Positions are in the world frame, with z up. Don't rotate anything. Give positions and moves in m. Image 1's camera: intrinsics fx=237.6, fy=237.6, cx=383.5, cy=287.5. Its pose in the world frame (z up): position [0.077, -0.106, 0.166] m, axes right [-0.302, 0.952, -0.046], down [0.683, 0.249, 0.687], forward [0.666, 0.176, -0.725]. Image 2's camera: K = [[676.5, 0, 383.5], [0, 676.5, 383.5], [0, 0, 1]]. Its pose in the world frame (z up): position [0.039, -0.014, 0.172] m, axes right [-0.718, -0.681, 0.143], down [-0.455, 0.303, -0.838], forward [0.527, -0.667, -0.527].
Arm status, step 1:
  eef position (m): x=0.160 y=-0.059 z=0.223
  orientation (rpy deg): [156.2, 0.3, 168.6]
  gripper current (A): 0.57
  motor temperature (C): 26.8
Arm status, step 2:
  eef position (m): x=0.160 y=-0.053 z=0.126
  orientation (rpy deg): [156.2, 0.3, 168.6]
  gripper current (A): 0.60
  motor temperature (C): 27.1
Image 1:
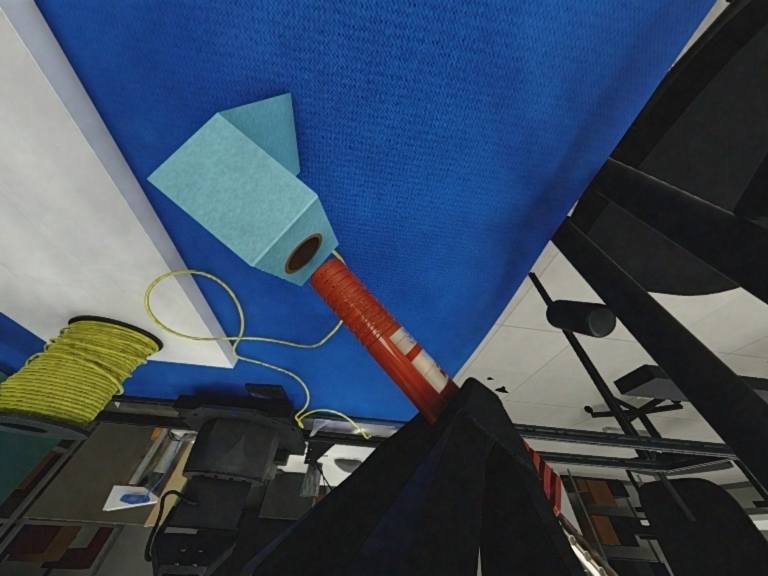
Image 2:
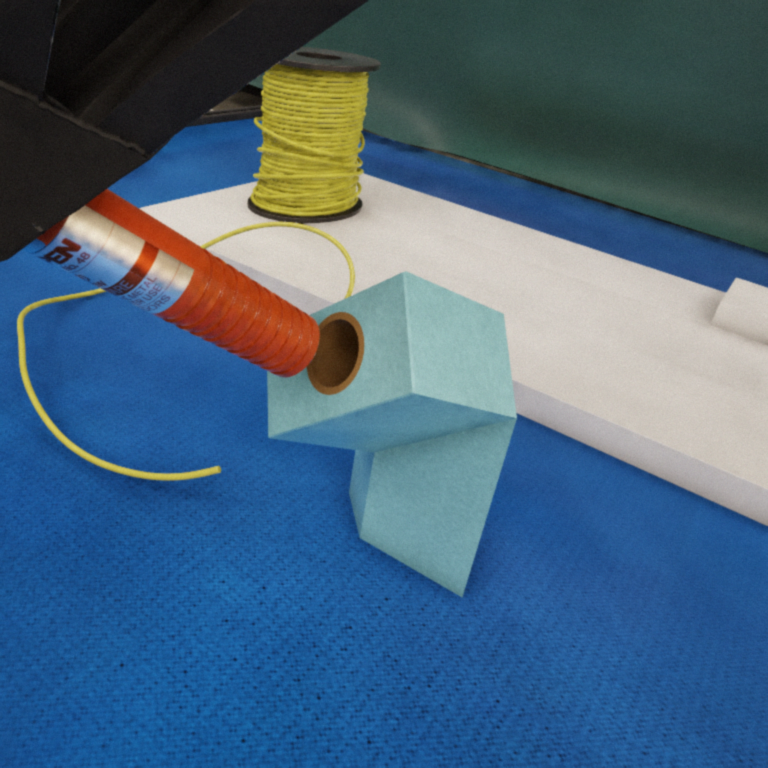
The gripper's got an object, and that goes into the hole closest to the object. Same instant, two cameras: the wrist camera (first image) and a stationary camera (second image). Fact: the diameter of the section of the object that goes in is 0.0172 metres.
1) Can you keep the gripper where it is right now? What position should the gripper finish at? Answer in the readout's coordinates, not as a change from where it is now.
x=0.160 y=-0.053 z=0.126
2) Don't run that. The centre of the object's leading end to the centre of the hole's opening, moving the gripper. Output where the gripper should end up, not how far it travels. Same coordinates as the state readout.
x=0.156 y=-0.063 z=0.123
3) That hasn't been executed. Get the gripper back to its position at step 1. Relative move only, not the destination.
x=0.000 y=-0.006 z=0.097
